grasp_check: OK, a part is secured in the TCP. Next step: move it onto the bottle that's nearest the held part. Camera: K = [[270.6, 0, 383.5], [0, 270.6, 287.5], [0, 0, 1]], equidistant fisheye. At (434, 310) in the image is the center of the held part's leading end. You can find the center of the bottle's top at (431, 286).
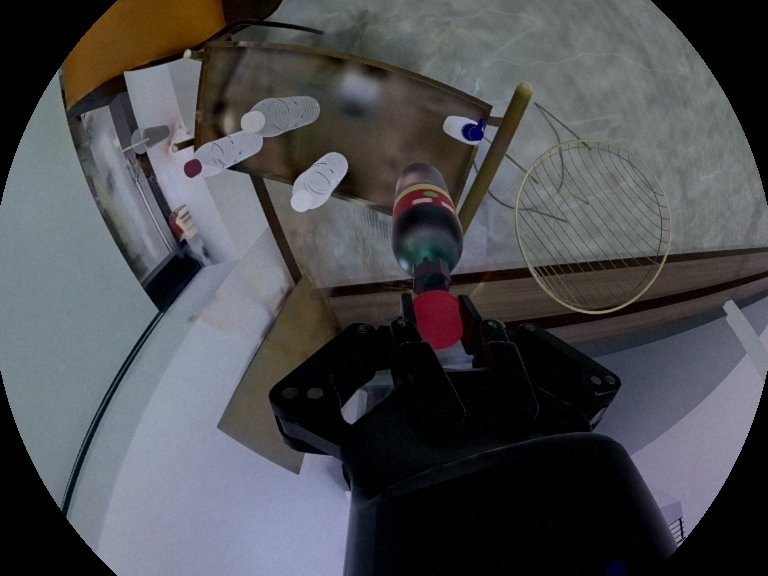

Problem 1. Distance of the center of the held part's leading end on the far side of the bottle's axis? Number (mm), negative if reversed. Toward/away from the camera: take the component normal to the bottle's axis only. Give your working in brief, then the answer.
Leading end at (434, 310), bottle at (431, 286)
Gap along the axis ≈ 17.1 mm
Pushed straight on, it lands at (432, 292)
Its miss has a component of 5.6 px farther from the camera
Scale that way ≈ 1.14 px/mm
Offset = 5.6 / 1.14 = 4.9 mm
Final answer: 4.9
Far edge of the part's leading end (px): (435, 327)
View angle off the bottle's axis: 40°
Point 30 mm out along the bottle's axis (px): (435, 319)
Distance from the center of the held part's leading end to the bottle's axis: 4.9 mm
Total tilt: 2°
